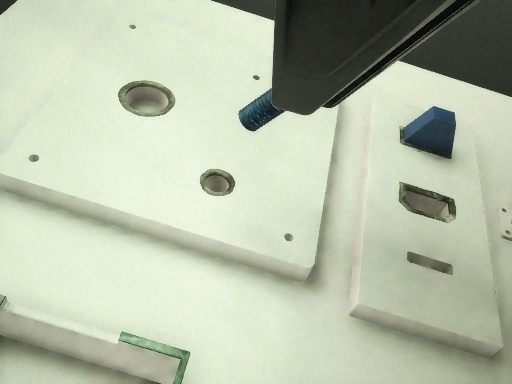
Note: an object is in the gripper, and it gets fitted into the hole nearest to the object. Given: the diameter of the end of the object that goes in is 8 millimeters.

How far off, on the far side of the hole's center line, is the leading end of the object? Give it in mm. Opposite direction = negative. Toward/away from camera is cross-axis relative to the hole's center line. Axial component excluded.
-1
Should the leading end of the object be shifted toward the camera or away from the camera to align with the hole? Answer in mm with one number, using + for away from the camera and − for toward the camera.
+1
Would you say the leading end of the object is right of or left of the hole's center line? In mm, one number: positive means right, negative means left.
+5
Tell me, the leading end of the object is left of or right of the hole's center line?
Right
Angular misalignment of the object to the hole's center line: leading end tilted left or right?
Left
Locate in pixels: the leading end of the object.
(247,120)
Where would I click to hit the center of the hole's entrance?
(217,182)
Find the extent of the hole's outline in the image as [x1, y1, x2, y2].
[204, 173, 229, 192]
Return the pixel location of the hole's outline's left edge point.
(205,179)
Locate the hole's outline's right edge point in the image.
(229,185)
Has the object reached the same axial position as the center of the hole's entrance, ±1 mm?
No
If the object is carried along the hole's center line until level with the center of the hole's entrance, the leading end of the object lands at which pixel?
(229,187)
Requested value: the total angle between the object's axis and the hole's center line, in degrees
32
